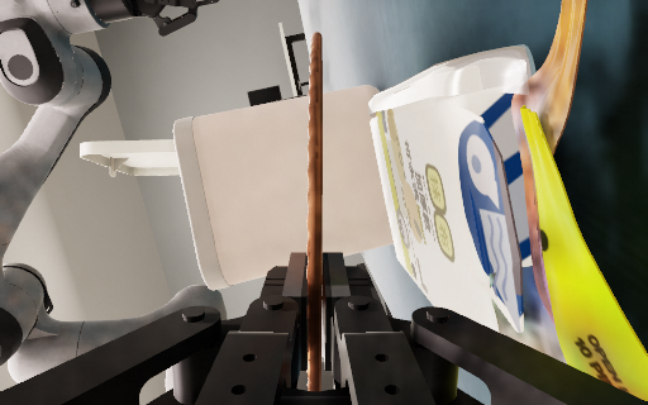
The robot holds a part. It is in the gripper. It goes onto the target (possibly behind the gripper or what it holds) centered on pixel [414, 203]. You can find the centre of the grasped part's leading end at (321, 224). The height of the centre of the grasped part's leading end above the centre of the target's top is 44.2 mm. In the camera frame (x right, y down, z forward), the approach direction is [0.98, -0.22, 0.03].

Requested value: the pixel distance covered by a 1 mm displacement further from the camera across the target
0.5
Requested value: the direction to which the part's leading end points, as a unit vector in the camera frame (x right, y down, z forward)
[1.00, 0.00, 0.01]
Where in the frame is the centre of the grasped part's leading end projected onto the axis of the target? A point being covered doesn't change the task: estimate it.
(321, 224)
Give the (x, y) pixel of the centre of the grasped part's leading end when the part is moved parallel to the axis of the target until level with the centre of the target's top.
(416, 202)
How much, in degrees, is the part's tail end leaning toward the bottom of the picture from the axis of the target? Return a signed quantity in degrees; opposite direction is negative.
-13
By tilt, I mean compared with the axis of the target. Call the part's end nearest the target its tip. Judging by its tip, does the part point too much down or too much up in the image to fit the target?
down
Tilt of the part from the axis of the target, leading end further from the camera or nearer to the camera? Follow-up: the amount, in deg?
0°
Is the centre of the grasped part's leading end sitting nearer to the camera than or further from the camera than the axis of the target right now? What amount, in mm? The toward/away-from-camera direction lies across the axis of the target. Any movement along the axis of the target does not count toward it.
Unclear from this view: probably between 12.0 mm nearer and 0.0 mm. I'd look again from closer, or from another side.
